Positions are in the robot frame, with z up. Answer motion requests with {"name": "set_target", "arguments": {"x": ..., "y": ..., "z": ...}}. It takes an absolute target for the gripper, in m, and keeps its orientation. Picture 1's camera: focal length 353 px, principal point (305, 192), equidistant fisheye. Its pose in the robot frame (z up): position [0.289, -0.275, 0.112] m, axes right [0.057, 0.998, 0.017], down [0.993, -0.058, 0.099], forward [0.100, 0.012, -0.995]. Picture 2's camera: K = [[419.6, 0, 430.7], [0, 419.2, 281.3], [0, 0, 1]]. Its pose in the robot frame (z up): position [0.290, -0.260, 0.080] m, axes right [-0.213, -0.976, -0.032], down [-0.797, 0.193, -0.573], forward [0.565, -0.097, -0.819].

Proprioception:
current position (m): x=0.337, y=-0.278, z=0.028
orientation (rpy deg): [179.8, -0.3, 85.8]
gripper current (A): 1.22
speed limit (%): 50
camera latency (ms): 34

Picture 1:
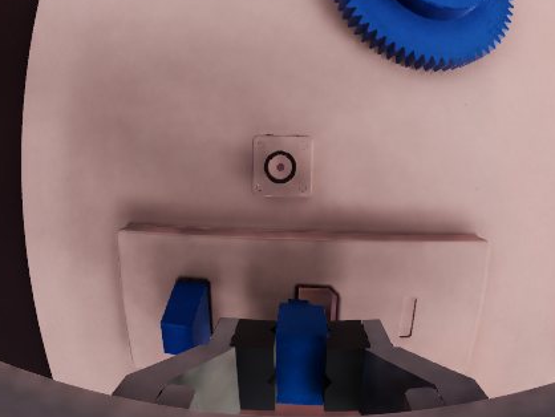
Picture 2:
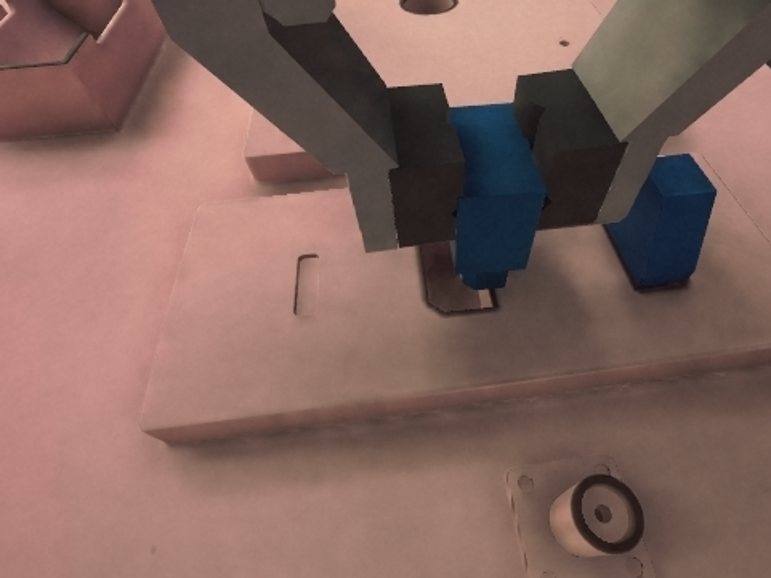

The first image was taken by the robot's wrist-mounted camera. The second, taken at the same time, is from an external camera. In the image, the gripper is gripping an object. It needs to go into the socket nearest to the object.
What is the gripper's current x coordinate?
0.337 m
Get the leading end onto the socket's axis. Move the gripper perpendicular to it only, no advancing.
{"name": "set_target", "arguments": {"x": 0.336, "y": -0.273, "z": 0.028}}
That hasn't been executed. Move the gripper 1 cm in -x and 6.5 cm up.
{"name": "set_target", "arguments": {"x": 0.327, "y": -0.278, "z": 0.093}}
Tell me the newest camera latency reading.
34 ms
